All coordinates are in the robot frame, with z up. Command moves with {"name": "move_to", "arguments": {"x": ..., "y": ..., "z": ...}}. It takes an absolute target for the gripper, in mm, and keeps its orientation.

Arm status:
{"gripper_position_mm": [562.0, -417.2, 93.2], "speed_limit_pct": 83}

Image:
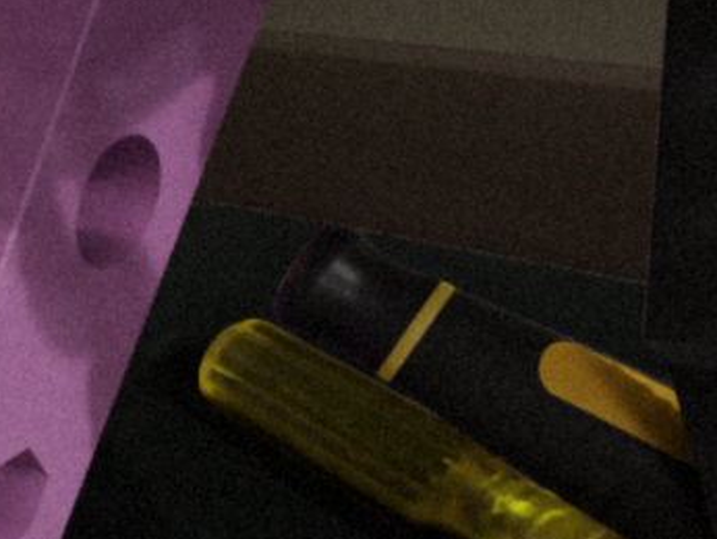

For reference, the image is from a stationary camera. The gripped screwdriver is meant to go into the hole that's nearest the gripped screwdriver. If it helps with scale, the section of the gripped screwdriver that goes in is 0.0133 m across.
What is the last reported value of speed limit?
83%

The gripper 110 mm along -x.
{"name": "move_to", "arguments": {"x": 452.0, "y": -417.2, "z": 93.2}}
